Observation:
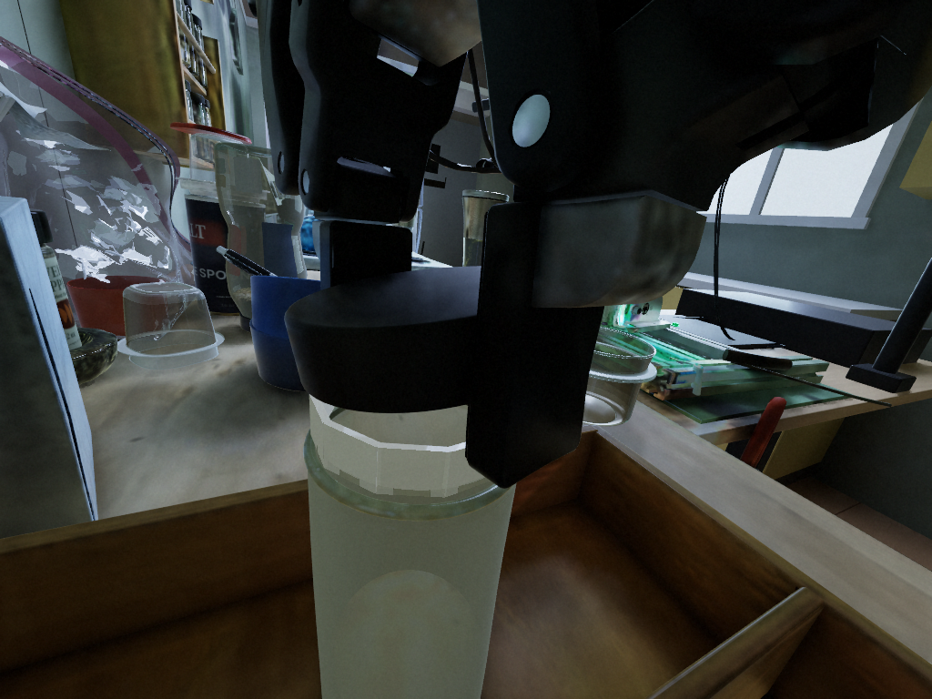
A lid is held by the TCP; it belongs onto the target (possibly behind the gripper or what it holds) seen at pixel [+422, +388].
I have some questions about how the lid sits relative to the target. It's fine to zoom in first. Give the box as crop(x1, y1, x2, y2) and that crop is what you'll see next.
crop(260, 220, 620, 580)
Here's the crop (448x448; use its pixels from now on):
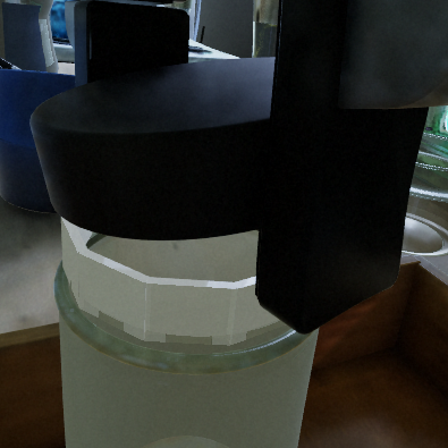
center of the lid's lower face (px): [212, 161]
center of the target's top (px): [202, 209]
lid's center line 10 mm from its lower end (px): [204, 103]
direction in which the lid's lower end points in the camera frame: [0.08, 0.92, 0.38]
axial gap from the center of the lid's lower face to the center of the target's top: 9 mm
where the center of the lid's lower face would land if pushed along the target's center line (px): [207, 209]
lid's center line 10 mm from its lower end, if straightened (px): [217, 103]
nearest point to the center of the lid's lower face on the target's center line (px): [206, 161]
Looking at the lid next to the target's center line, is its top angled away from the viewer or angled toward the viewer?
toward
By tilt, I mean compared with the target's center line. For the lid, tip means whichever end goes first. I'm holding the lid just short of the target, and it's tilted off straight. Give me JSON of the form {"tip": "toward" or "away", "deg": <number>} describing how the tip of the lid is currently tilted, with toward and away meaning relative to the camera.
{"tip": "away", "deg": 2}
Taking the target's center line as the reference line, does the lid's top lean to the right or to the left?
left
